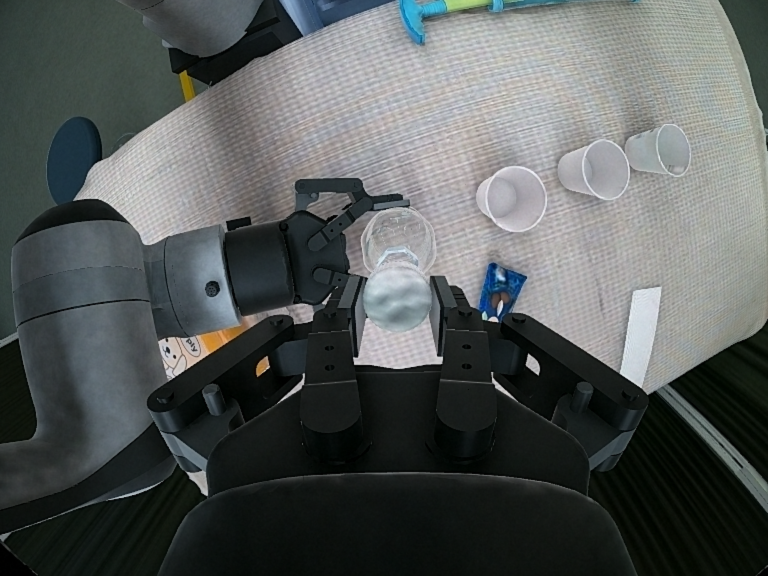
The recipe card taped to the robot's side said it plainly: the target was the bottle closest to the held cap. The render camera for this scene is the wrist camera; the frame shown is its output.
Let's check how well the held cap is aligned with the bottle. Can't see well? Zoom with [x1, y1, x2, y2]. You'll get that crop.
[320, 220, 440, 340]
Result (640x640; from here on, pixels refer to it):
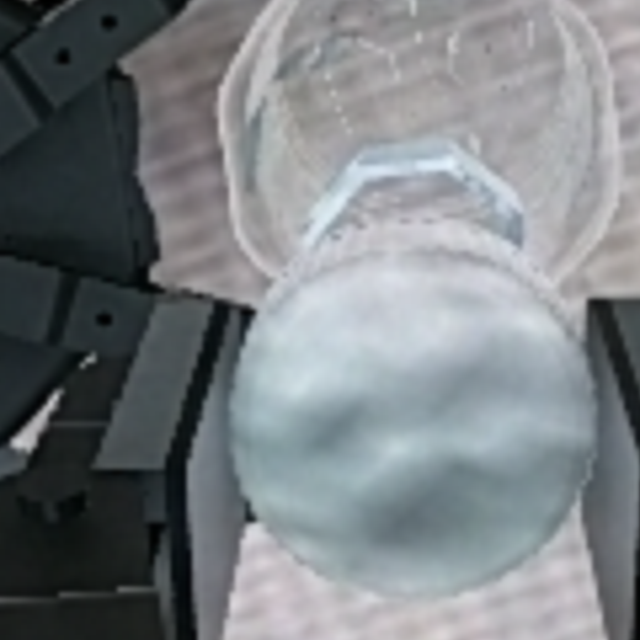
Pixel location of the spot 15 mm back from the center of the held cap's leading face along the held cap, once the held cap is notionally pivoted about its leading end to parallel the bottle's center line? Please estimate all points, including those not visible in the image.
[410, 429]
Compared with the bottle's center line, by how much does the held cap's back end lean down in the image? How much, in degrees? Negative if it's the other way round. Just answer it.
-1
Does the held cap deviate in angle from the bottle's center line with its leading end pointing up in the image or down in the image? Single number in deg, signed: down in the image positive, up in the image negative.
+1
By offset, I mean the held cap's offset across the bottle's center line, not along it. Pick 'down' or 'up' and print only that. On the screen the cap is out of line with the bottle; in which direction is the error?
down
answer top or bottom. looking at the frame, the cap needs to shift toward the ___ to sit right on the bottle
top
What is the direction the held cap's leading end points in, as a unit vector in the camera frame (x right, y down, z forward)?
[0.04, -0.25, 0.97]
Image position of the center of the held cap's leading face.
[412, 379]
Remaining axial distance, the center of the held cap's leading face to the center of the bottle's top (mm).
Can't tell exactly when looking along the axis: probably 21 to 41 mm. A side view would help.
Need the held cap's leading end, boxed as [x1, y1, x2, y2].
[243, 212, 581, 538]
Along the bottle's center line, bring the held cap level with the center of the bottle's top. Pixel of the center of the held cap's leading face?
[416, 294]
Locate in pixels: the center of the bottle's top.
[416, 270]
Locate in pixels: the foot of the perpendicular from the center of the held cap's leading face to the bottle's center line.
[412, 350]
